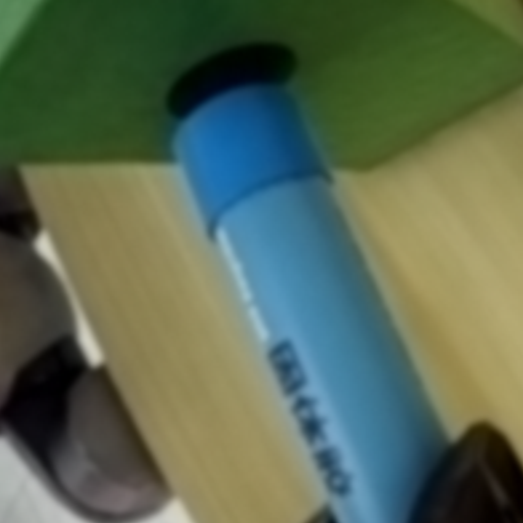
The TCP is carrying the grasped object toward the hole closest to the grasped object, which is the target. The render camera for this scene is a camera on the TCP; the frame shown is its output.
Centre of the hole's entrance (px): [232, 83]
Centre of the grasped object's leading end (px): [235, 125]
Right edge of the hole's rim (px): [298, 60]
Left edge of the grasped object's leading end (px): [174, 152]
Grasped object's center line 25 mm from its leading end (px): [280, 230]
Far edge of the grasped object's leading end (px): [246, 153]
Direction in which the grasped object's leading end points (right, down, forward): [-0.42, -0.90, 0.11]
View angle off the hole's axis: 62 deg
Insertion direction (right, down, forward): [-0.37, -0.93, 0.01]
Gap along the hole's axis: 7.5 mm
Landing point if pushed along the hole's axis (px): [224, 94]
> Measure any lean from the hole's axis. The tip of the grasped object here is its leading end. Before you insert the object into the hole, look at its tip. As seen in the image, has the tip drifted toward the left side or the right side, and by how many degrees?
The left side, 2 degrees
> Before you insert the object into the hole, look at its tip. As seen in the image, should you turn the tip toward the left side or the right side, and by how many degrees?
The right side, 2 degrees
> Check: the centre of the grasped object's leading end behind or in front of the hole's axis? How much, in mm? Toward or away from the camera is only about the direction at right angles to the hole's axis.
3.1 mm behind
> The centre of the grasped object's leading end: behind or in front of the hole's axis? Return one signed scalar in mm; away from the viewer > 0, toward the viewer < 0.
3.1
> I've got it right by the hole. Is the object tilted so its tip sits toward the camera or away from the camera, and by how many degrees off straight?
Tip away from the camera, 6°
